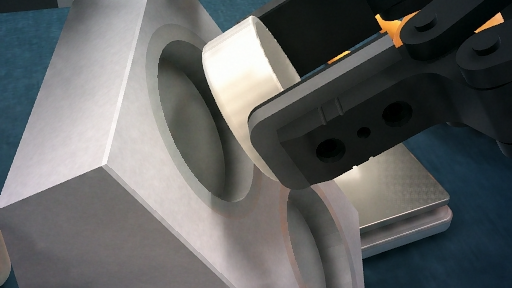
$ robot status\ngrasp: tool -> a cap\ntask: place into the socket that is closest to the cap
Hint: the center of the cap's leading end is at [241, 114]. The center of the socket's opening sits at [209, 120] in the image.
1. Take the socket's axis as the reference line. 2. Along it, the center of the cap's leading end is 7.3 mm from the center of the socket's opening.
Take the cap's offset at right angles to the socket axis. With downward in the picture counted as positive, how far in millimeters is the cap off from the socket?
+1.9 mm

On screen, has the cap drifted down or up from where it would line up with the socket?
Down

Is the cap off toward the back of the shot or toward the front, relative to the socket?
Toward the back

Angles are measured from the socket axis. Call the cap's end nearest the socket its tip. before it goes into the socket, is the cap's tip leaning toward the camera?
yes

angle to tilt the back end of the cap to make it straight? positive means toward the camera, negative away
+10.2°

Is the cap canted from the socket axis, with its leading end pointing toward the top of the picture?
no

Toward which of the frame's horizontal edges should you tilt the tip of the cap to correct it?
Toward the top edge

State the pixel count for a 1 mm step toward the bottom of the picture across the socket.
3.9

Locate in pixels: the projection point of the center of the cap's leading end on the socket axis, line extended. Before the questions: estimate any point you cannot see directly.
[233, 109]

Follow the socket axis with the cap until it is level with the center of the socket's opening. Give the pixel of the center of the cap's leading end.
[217, 124]
